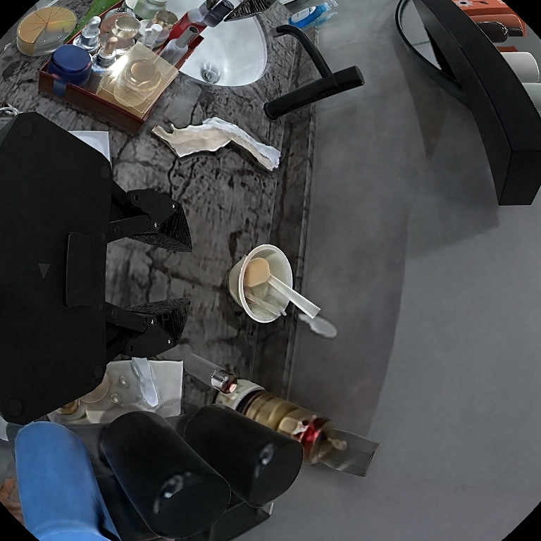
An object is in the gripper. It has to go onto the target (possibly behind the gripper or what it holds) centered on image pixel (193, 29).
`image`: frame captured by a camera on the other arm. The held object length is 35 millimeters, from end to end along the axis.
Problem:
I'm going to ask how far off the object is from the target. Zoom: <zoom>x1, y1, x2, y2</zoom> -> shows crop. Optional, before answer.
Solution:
<zoom>160, 0, 260, 100</zoom>
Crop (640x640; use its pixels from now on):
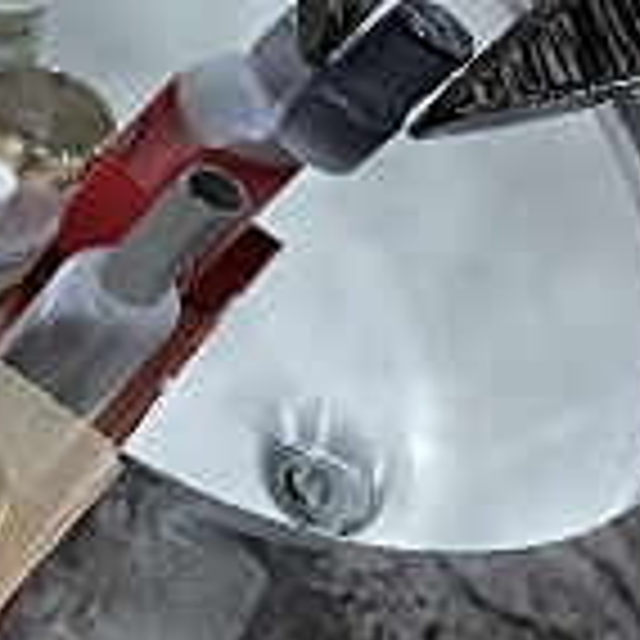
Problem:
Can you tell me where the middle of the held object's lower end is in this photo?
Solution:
(315, 139)
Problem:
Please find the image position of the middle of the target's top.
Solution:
(215, 190)
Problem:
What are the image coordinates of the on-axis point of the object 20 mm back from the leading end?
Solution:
(384, 75)
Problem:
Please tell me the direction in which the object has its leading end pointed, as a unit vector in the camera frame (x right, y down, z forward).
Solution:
[-0.74, 0.02, 0.67]
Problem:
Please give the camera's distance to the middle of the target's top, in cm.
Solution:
35.4 cm
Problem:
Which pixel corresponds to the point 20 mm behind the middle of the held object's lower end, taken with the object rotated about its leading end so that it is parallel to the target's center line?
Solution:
(384, 76)
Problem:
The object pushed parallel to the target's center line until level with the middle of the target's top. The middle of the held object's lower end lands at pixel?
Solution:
(247, 205)
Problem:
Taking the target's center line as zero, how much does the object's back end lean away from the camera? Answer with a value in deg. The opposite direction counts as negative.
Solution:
1
